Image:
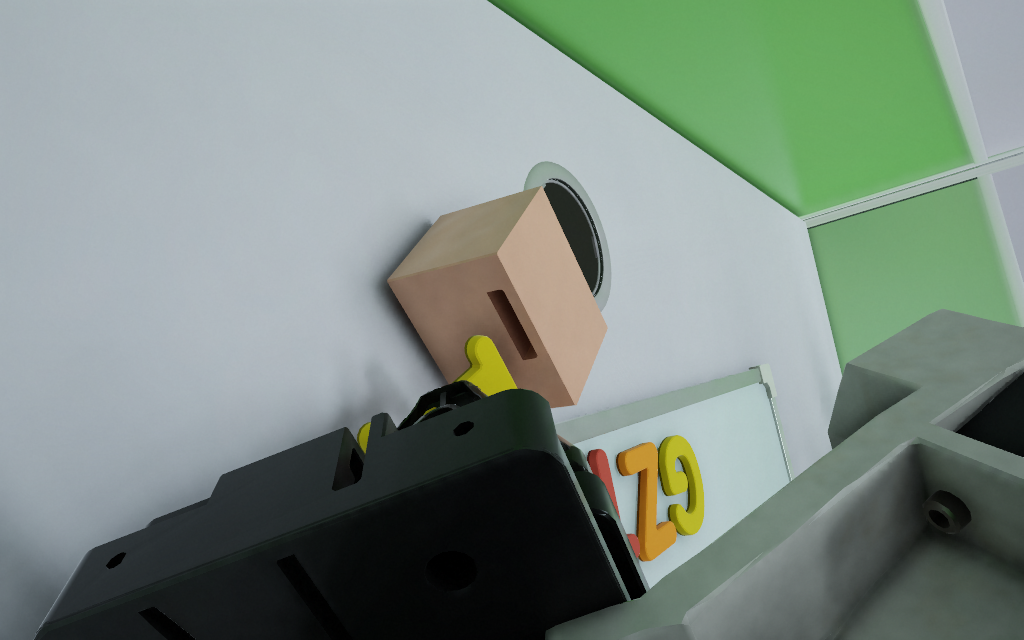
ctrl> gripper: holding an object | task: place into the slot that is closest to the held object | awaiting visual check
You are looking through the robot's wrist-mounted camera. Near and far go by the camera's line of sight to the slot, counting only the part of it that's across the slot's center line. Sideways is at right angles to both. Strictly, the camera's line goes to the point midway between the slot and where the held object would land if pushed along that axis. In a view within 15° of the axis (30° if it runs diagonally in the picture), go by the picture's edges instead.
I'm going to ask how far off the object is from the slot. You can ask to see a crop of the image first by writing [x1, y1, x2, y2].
[430, 270, 590, 430]
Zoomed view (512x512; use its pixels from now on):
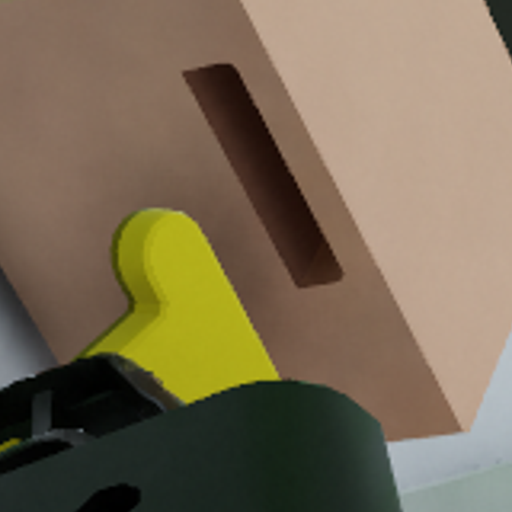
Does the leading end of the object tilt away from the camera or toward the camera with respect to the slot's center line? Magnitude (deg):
13° toward
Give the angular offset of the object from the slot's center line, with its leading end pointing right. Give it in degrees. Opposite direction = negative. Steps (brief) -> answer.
Leading end at [232, 305]
10 mm back along its center line: [154, 379]
If it were straight, that would be at [190, 384]
The difference has a component of 34.2 px left
At about 12.47 px/mm, that's 34.2 / 12.47 = 2.7 mm
Its rear end leans asin(2.7 / 10) = 16° that way, so its leading end points right
Final answer: 16
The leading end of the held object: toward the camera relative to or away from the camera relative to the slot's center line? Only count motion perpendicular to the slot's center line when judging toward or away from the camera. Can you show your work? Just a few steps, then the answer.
Leading end at [232, 305], slot at [265, 178]
Gap along the axis ≈ 14.9 mm
Pushed straight in, it lands at [290, 199]
Its miss has a component of 6.4 px away from the camera
Scale that way ≈ 8.47 px/mm
Offset = 6.4 / 8.47 = 0.8 mm
Final answer: Away
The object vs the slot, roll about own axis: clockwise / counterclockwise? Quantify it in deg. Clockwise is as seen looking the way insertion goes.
1° counterclockwise
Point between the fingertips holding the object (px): [81, 453]
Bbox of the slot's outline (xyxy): [180, 60, 348, 289]
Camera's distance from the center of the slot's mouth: 21.6 cm
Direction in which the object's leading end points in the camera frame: [0.63, -0.56, 0.54]
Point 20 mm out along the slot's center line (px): [184, 323]
